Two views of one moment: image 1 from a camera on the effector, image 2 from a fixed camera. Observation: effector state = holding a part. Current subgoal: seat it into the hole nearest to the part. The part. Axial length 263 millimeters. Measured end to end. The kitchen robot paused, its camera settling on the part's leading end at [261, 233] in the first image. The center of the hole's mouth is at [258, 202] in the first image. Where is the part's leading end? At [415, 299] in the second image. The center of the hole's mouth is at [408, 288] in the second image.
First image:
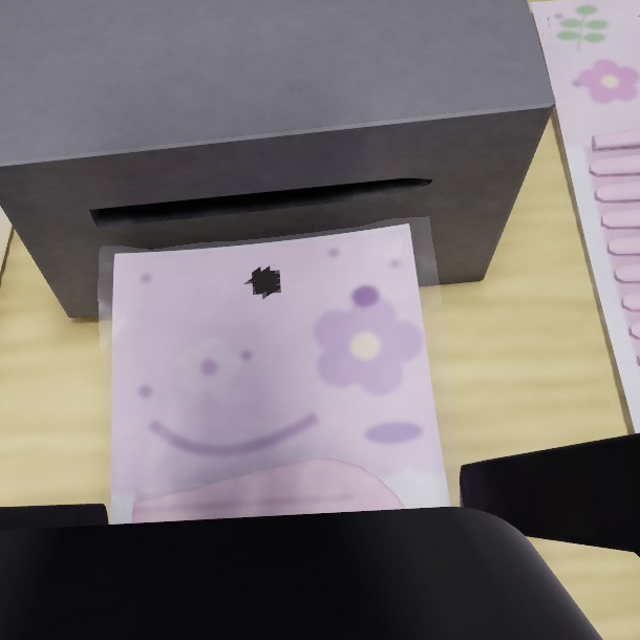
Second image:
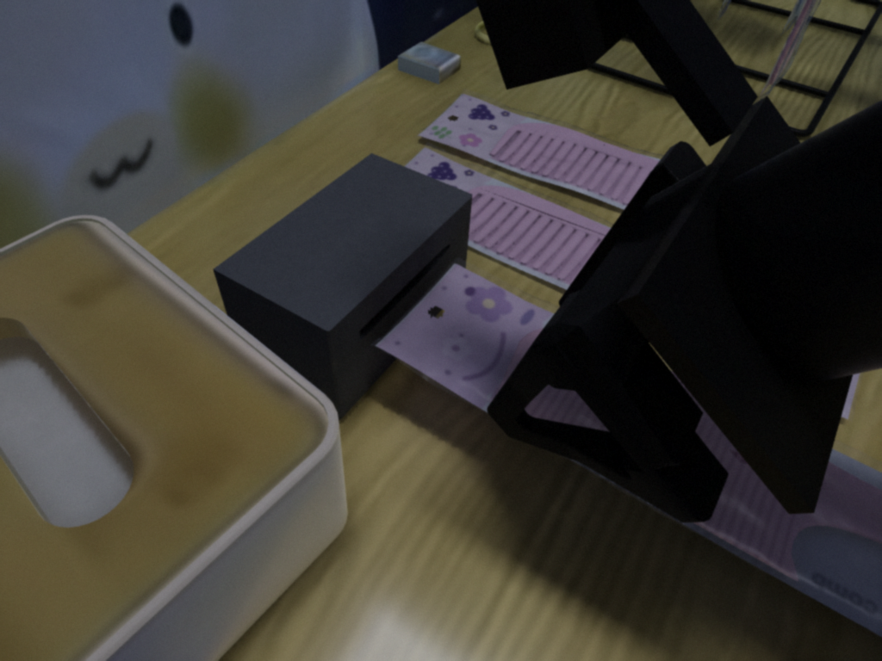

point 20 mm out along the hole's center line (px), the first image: [265, 291]
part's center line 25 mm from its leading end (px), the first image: [271, 347]
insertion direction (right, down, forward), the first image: [-0.04, -0.92, 0.39]
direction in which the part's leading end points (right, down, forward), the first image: [-0.05, -0.93, 0.37]
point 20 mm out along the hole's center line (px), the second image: [448, 307]
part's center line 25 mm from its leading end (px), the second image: [466, 325]
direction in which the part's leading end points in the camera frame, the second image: [-0.84, -0.43, 0.32]
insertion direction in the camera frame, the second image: [-0.84, -0.42, 0.34]
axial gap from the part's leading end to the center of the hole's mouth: 3.7 mm
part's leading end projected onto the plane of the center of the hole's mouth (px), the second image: [408, 296]
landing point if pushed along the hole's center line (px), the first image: [260, 217]

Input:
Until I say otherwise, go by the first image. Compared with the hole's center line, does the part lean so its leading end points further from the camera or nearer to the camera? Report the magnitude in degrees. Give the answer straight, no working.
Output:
nearer, 1°

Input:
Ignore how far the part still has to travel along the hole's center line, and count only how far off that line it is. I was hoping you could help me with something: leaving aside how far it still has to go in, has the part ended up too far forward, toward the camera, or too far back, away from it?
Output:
back

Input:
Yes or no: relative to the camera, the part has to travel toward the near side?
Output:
Yes
